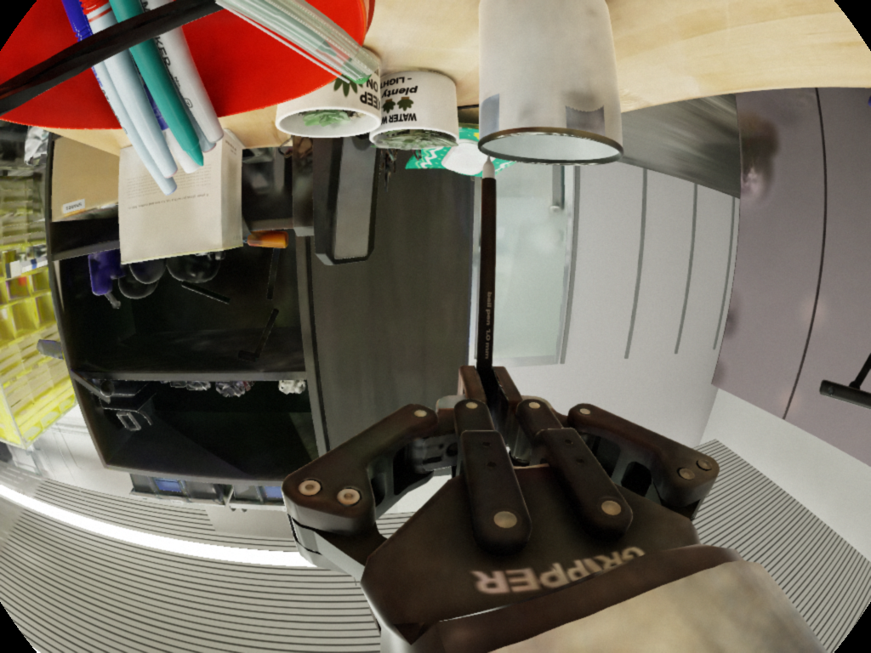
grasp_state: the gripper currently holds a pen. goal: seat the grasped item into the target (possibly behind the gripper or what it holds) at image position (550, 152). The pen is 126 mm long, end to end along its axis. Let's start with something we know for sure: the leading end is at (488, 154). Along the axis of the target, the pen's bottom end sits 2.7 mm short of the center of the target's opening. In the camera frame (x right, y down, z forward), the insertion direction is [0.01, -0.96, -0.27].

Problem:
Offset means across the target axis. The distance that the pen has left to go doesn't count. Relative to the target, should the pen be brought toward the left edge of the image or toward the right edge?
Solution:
It should be brought toward the right edge.
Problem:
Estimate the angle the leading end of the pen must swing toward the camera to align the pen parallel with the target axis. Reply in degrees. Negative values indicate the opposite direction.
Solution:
16
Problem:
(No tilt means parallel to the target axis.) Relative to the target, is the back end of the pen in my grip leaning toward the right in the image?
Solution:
Yes
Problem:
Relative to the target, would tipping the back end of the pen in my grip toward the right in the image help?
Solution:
No
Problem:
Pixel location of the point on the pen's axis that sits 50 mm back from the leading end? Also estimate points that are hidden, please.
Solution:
(488, 248)
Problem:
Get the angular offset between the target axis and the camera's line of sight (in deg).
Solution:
77 deg
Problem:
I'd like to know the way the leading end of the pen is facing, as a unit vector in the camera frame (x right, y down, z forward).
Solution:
[0.04, -1.00, 0.01]
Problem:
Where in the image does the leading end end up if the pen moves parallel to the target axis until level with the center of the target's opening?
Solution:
(488, 149)
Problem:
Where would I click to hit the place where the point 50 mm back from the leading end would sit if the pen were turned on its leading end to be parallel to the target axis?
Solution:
(487, 251)
